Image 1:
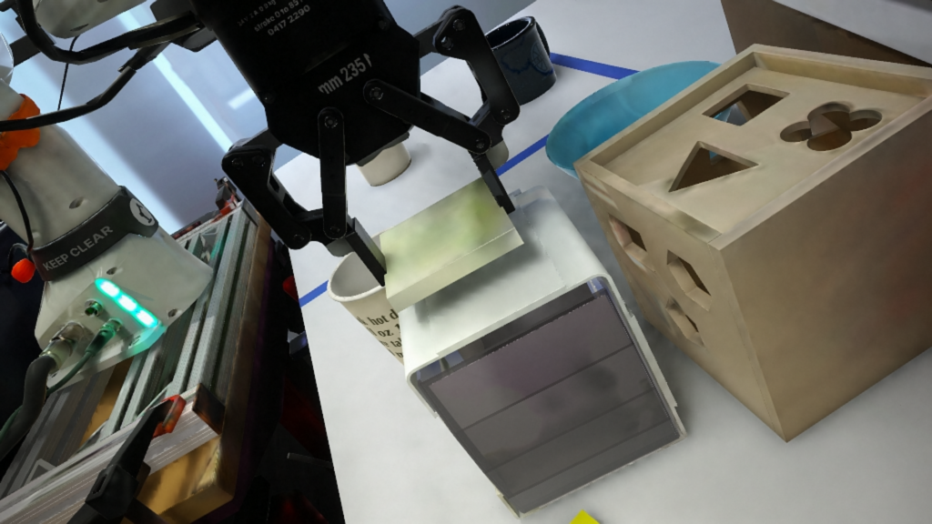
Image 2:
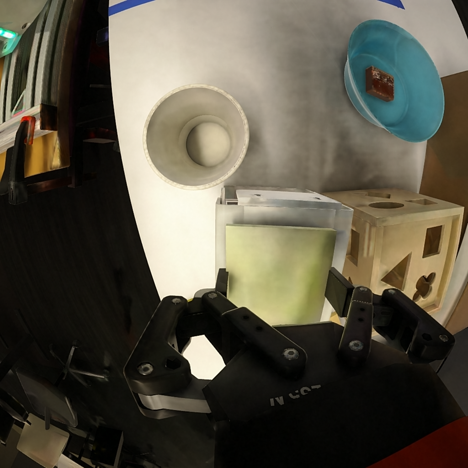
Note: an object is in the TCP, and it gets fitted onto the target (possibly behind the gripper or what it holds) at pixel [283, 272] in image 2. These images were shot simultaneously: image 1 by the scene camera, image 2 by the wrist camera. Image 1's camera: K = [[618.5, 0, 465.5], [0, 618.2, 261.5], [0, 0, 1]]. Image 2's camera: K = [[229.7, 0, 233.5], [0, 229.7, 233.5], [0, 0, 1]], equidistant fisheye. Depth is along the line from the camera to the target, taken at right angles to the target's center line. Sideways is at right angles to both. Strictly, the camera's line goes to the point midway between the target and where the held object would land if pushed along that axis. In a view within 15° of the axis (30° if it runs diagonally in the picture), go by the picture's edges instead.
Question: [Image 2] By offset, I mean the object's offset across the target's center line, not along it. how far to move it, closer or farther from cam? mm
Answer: farther, 8 mm
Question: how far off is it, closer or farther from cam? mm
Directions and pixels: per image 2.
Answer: closer, 8 mm
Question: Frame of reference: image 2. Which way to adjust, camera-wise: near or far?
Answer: Far.
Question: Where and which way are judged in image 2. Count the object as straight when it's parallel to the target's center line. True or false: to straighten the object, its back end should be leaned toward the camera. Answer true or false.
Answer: false
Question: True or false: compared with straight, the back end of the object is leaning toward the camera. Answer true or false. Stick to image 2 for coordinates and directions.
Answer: true
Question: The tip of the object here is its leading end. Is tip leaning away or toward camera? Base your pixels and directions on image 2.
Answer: away
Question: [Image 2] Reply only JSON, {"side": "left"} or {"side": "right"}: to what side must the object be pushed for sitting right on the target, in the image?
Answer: {"side": "right"}
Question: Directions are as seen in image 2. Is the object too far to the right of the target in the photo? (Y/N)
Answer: N
